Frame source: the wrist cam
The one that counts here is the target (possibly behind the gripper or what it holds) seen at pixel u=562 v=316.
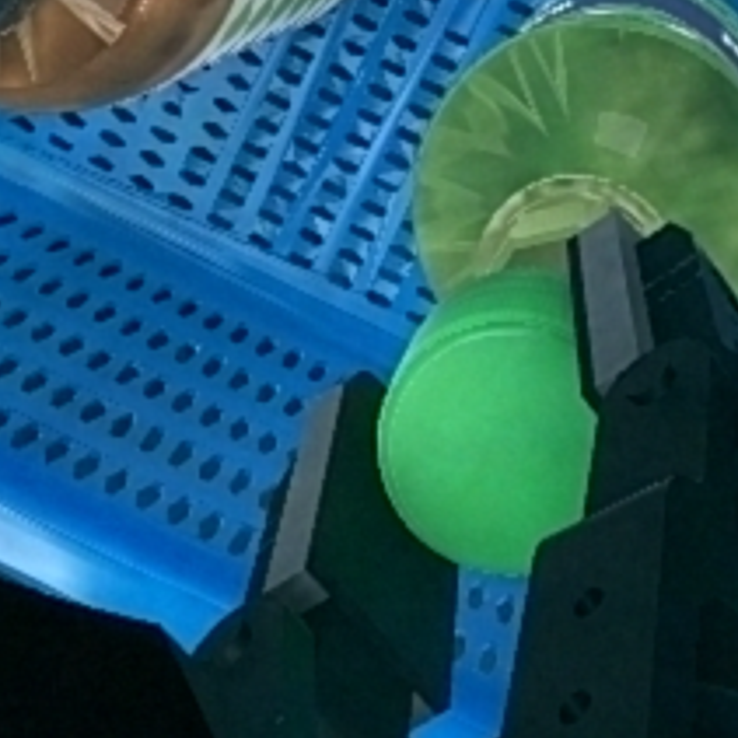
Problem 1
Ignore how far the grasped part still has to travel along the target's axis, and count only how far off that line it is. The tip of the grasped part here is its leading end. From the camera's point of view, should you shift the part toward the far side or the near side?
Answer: The near side
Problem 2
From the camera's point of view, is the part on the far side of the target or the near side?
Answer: The far side
